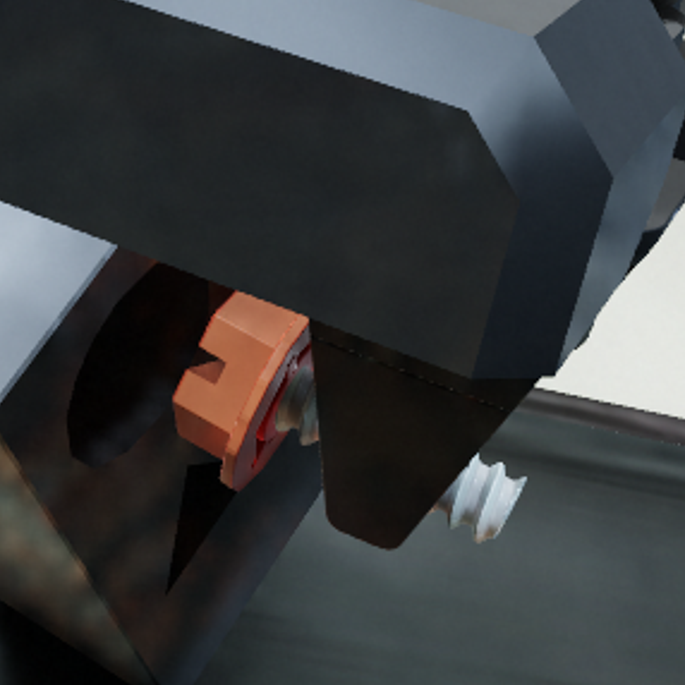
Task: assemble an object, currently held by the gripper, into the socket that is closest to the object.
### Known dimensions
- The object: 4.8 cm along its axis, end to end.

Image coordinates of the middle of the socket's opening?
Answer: x=141, y=360
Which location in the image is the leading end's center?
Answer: x=215, y=350
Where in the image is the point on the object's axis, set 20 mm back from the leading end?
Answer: x=333, y=415
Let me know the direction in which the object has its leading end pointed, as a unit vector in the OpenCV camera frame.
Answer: [-0.84, -0.45, 0.28]
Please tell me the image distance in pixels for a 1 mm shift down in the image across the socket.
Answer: 6.9
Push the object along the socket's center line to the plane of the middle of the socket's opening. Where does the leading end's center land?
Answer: x=182, y=332
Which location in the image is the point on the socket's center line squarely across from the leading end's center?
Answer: x=174, y=379
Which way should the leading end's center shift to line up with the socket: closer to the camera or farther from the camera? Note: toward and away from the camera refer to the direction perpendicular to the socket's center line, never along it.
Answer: Closer
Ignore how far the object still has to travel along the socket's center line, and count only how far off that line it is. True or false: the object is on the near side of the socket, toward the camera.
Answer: False
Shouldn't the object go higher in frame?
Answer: No
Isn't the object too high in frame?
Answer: Yes
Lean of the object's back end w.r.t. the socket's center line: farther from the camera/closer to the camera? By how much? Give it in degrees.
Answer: 9.3° farther
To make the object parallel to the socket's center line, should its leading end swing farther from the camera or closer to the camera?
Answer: Farther
